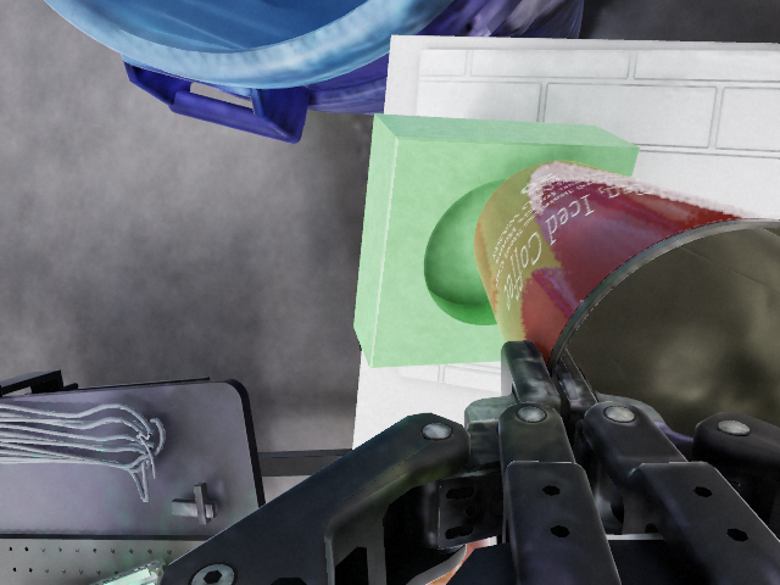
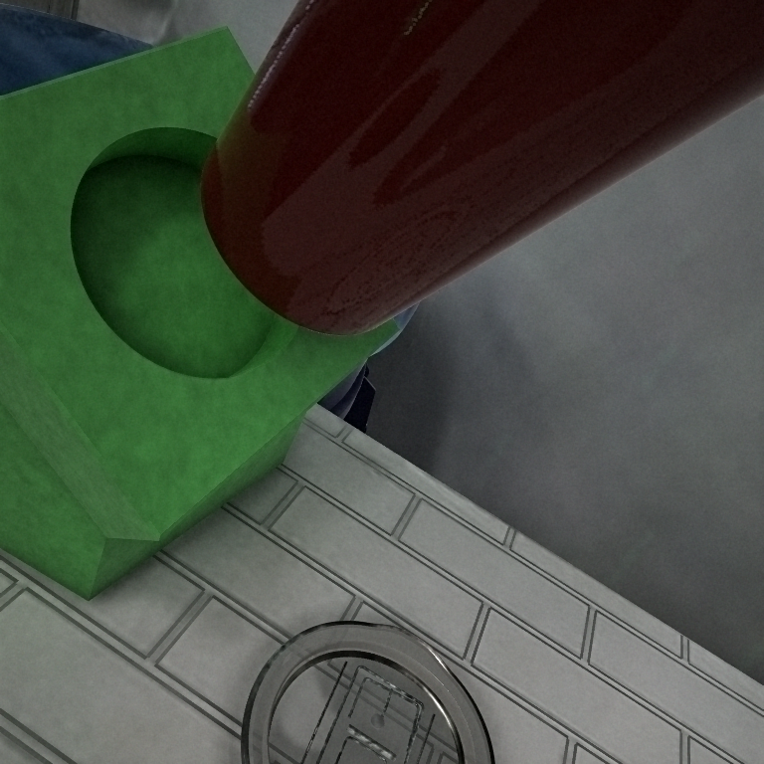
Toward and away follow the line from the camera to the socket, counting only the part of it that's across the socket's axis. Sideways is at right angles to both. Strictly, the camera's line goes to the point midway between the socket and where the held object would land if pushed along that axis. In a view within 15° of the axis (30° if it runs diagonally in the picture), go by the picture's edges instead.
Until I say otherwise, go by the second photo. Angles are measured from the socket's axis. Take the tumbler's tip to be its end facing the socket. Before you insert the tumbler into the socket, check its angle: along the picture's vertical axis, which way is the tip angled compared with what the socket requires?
Down
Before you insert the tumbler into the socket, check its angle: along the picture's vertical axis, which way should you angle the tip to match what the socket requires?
Up
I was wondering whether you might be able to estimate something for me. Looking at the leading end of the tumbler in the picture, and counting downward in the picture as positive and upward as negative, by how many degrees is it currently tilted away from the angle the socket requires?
+12°
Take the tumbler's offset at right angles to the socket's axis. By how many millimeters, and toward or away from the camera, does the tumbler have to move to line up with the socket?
19.0 mm toward the camera.
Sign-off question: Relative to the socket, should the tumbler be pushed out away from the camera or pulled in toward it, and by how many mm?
In toward the camera, 19.0 mm
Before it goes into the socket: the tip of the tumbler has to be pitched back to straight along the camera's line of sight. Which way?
Away from the lens
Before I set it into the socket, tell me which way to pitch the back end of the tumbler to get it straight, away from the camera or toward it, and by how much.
Toward the camera by 8°
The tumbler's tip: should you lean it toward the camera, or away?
away
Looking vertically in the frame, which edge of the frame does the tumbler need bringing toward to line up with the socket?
The top edge
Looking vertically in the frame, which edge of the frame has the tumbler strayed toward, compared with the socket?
The bottom edge
